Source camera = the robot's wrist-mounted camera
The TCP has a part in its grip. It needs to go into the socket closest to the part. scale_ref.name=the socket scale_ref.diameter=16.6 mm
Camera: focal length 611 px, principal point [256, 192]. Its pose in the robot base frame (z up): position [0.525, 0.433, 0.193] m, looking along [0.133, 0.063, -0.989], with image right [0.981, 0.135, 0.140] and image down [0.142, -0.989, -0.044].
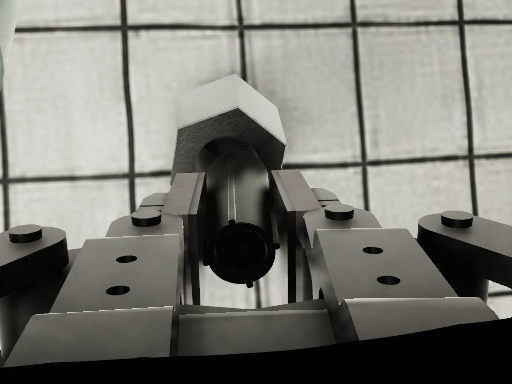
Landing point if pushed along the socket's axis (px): [237, 173]

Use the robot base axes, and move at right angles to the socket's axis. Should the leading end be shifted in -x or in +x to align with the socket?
-x
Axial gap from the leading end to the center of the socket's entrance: 4 mm
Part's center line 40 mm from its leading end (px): [240, 251]
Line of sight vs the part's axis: 20.8°

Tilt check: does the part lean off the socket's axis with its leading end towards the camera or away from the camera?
Away

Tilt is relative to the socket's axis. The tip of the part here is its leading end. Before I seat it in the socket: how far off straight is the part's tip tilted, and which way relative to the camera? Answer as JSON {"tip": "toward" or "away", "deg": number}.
{"tip": "away", "deg": 4.7}
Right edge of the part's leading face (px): [268, 177]
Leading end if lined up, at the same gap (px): [227, 171]
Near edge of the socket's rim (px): [226, 136]

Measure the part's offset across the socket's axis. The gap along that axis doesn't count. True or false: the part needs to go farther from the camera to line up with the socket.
False

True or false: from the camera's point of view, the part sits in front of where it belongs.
False

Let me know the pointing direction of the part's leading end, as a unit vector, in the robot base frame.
[0.03, 0.42, -0.91]
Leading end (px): [237, 179]
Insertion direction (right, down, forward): [-0.06, -0.45, 0.89]
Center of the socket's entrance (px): [227, 165]

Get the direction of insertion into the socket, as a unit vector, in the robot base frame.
[0.00, 0.49, -0.87]

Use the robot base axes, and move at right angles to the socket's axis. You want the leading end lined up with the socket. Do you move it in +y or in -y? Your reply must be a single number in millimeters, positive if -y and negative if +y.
-2
